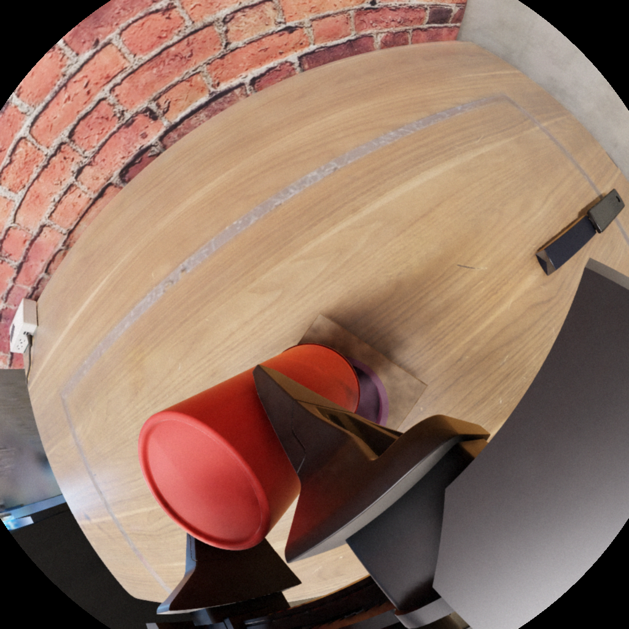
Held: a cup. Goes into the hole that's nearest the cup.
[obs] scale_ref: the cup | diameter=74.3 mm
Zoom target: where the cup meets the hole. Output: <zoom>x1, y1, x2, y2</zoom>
<zoom>120, 230, 420, 530</zoom>
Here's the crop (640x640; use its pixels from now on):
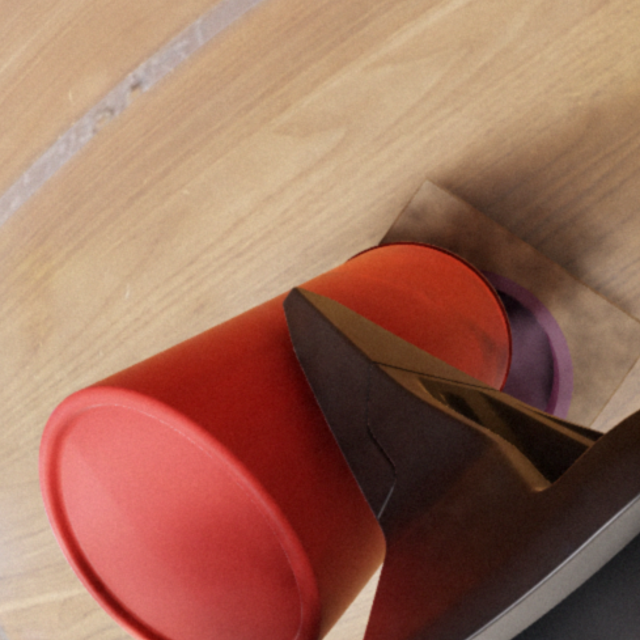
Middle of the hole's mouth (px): [455, 383]
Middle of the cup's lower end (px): [408, 344]
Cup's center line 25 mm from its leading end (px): [387, 362]
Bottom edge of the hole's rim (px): [454, 478]
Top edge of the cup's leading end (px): [405, 241]
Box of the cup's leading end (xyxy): [313, 241, 512, 437]
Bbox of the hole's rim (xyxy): [354, 281, 558, 478]
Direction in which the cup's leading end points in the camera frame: [0.25, 0.05, 0.97]
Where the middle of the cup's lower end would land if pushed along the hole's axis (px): [414, 339]
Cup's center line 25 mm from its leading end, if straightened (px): [395, 354]
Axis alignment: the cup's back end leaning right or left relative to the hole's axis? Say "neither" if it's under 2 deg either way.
Left
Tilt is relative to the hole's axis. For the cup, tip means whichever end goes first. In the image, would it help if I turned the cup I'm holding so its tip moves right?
No
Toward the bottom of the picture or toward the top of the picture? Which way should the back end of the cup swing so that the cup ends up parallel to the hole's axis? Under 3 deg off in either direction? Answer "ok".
Up
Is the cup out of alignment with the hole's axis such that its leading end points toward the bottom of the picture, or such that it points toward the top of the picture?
Up
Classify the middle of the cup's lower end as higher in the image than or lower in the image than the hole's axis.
Higher
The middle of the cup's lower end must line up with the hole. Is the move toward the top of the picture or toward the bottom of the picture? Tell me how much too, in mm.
17 mm down
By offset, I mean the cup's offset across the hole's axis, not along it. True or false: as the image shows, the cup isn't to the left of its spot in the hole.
False
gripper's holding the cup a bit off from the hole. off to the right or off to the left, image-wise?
to the left
